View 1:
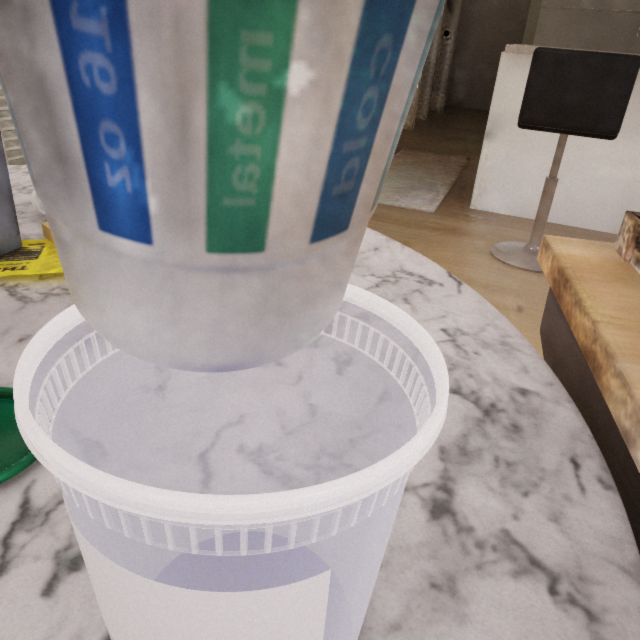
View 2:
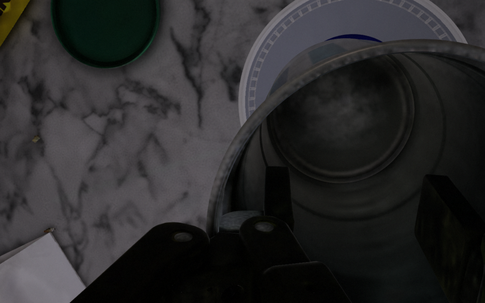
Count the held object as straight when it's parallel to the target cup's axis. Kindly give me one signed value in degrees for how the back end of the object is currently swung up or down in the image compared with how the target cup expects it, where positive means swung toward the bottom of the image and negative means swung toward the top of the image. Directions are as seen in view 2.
+12°
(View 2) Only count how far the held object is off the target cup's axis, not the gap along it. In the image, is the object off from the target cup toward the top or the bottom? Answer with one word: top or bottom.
bottom
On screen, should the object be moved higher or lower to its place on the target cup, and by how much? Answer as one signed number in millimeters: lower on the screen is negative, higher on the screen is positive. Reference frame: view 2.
+4.0 mm
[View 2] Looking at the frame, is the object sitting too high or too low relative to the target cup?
Too low
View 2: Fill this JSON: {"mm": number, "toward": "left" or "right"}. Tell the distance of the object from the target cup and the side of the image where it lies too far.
{"mm": 7.0, "toward": "left"}
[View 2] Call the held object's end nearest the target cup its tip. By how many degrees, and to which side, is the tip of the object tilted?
7° to the left
